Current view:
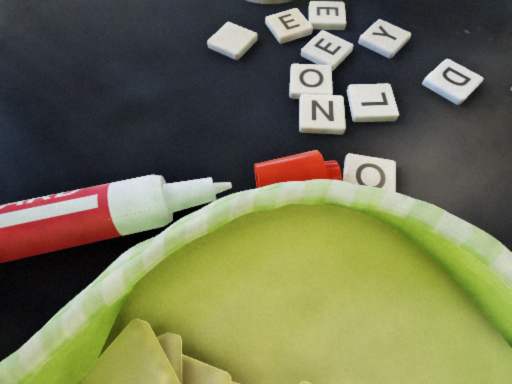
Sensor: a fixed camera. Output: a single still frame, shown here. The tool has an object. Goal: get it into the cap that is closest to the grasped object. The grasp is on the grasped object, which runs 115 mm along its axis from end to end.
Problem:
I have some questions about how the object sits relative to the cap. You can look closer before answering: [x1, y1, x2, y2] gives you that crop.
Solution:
[140, 80, 310, 250]
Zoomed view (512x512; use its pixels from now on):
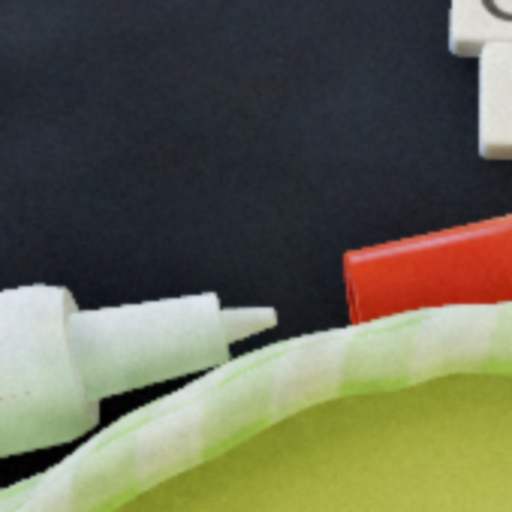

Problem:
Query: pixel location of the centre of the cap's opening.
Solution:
[356, 321]

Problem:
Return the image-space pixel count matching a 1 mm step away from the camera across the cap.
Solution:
0.6

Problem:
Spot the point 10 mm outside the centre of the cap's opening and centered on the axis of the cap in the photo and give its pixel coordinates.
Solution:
[270, 336]

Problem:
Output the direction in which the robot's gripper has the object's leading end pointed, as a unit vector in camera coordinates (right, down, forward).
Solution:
[0.97, -0.21, 0.13]

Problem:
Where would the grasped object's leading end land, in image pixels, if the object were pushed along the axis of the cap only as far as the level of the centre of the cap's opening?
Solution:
[352, 302]

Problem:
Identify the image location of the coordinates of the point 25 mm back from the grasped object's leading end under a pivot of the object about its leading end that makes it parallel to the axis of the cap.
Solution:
[58, 353]

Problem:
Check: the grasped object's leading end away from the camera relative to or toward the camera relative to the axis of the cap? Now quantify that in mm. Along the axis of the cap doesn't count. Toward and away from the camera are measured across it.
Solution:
Can't tell exactly from this view: probably between 3.0 mm toward and 18.0 mm away. A closer look or another angle would help.

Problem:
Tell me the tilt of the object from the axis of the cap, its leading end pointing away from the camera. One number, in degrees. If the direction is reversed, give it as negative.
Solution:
4.1

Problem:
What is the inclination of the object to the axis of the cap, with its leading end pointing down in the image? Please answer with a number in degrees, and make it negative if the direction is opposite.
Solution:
-2.4
